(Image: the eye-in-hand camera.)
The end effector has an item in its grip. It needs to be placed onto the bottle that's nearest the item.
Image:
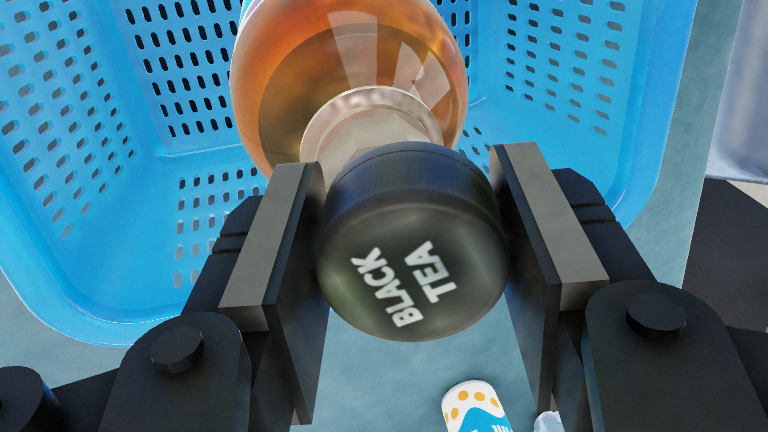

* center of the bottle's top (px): [388, 198]
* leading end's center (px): [410, 218]
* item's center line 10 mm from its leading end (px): [411, 253]
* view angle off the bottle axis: 33 degrees
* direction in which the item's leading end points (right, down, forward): [0.02, -0.56, 0.83]
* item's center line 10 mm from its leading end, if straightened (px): [424, 252]
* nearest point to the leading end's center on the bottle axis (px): [400, 230]
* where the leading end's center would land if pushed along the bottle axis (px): [397, 186]
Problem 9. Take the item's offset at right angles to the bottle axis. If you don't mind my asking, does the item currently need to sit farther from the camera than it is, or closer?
farther
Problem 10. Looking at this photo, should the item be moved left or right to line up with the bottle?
It should be moved left.
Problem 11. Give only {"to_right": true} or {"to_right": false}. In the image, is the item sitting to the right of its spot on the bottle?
{"to_right": true}
